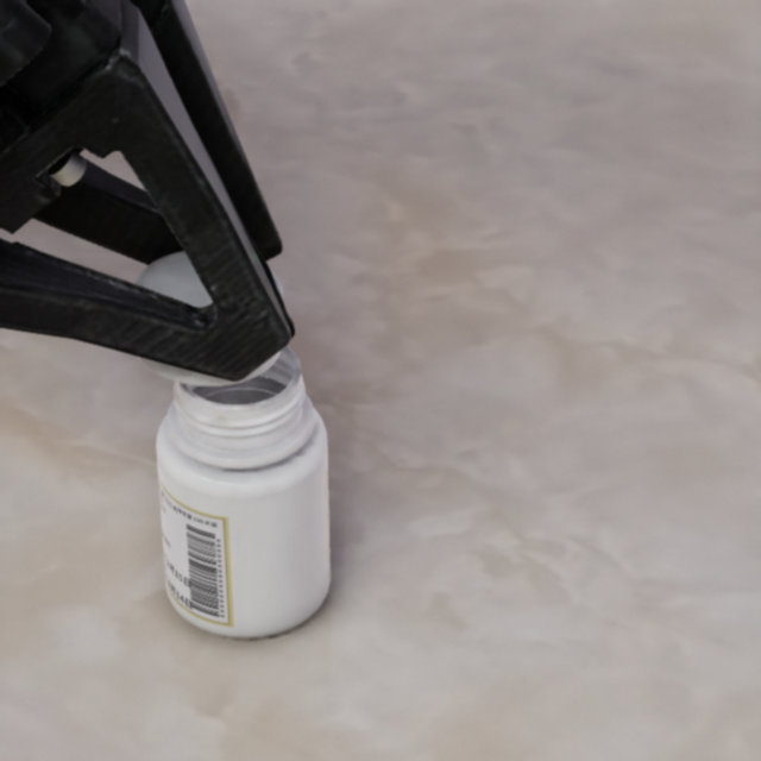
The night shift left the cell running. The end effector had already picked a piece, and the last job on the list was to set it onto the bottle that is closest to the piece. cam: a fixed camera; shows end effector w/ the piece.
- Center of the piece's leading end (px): (206, 343)
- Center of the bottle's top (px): (238, 369)
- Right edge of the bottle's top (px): (301, 365)
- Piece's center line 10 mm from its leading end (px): (208, 300)
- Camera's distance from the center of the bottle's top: 53.8 cm
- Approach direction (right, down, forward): [0.00, 0.79, 0.62]
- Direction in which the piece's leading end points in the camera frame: [-0.07, 0.81, 0.58]
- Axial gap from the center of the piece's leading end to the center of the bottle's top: 7.6 mm
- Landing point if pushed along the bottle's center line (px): (208, 374)
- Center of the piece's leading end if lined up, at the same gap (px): (237, 338)
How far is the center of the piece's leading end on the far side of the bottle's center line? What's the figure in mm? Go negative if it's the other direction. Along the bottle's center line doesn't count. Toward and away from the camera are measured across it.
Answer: -1.2
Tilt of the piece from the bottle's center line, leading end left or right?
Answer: Left
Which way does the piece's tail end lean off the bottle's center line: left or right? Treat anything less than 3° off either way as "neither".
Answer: Right
